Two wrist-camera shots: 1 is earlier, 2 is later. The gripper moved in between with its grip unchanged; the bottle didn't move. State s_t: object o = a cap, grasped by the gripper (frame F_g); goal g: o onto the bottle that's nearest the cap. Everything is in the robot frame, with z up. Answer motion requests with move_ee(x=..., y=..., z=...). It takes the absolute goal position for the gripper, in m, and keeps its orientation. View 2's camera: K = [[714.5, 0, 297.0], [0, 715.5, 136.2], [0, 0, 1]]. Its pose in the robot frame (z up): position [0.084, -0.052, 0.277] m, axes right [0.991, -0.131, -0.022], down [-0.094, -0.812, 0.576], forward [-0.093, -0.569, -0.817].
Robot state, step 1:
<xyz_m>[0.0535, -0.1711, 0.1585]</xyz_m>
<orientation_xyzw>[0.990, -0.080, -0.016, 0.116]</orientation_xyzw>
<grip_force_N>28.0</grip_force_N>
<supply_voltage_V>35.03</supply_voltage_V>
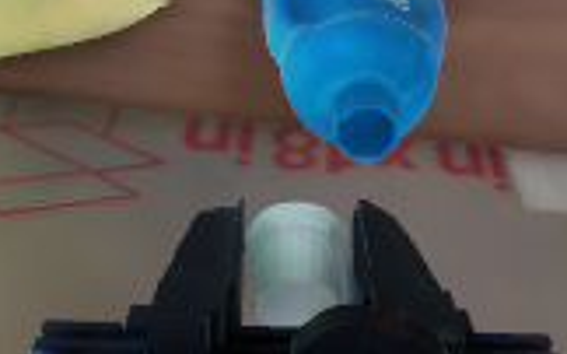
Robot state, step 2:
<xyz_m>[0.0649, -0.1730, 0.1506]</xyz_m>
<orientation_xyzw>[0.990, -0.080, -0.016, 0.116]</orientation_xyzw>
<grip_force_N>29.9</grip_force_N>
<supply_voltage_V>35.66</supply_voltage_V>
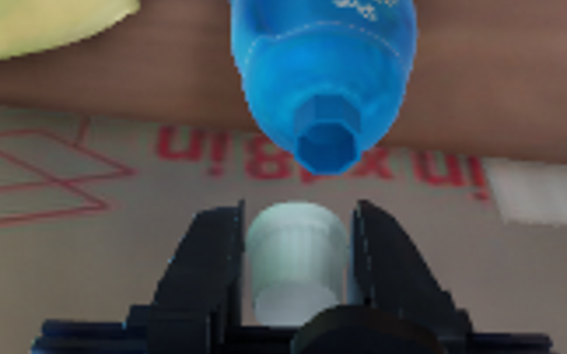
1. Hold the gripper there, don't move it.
move_ee(x=0.0649, y=-0.1730, z=0.1506)

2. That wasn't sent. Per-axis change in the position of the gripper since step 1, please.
[0.0114, -0.0019, -0.0079]

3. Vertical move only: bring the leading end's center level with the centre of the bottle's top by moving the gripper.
move_ee(x=0.0649, y=-0.1730, z=0.1225)
